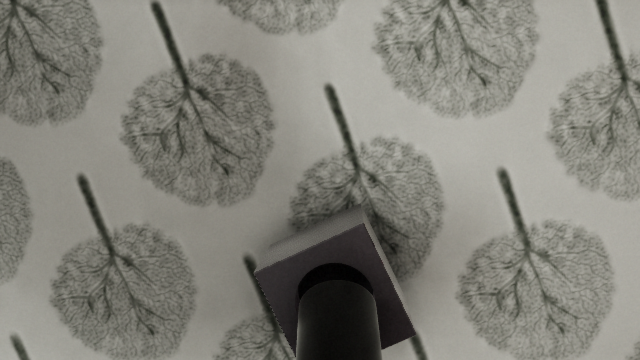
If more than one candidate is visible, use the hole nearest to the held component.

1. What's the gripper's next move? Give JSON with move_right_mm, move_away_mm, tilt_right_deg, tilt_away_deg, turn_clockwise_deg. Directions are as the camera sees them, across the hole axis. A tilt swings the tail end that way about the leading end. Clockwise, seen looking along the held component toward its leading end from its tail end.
{"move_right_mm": -0.8, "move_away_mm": 0.2, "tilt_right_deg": -3, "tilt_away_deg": -24, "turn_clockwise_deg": 0}
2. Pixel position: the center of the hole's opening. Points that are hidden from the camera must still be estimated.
(334, 301)
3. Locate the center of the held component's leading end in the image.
(337, 309)
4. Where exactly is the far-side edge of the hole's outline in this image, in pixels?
(332, 340)
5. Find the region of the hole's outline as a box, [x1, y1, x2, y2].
[294, 262, 375, 340]
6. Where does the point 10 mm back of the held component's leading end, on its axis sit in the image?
(338, 338)
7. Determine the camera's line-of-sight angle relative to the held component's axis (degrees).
44°
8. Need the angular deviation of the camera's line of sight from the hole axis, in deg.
20°
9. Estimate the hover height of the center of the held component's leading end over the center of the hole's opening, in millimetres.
6 mm
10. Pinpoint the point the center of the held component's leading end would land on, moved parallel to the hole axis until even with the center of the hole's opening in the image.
(337, 301)
